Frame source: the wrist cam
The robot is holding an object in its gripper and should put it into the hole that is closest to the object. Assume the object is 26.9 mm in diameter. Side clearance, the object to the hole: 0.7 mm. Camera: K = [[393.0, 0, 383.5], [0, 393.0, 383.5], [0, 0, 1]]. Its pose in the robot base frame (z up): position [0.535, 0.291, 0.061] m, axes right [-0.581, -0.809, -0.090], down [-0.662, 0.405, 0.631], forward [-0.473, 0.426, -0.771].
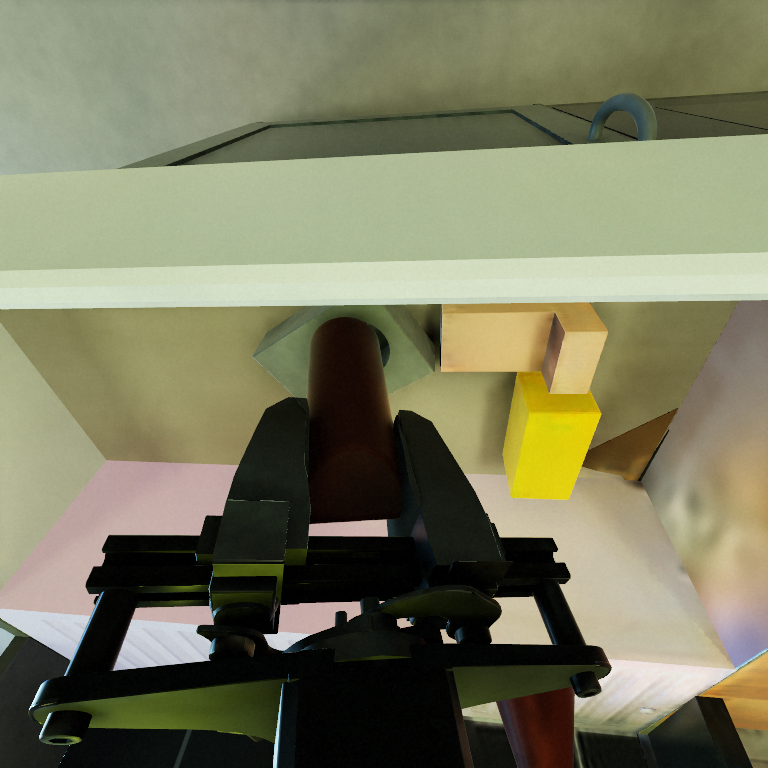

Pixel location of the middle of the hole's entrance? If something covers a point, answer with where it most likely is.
(355, 350)
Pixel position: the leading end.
(344, 346)
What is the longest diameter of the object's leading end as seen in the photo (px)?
69 px
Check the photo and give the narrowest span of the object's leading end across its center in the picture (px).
57 px
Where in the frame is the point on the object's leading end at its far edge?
(338, 372)
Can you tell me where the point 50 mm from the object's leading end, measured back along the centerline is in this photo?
(349, 441)
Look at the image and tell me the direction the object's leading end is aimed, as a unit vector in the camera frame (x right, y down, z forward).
[-0.11, -0.64, 0.76]
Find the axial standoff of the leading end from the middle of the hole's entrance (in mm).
6.0 mm
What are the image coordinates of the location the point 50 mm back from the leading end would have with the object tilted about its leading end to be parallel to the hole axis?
(316, 440)
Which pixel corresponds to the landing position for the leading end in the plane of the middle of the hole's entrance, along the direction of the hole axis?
(347, 337)
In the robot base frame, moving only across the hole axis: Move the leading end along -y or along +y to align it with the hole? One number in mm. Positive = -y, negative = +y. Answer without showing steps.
-0.8
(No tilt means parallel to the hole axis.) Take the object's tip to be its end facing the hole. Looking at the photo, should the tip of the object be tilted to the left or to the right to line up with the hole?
To the right.
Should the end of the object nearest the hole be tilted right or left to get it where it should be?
right
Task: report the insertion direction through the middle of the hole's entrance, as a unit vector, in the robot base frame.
[0.00, 0.00, -1.00]
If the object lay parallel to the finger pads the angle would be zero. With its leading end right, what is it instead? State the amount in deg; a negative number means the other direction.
0
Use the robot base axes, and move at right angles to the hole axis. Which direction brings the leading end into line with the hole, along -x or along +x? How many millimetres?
-x, 6.7 mm
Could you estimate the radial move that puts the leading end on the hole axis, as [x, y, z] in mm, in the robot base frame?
[-6.7, 0.8, 0.0]
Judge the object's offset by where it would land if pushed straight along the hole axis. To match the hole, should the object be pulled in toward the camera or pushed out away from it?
Pushed out
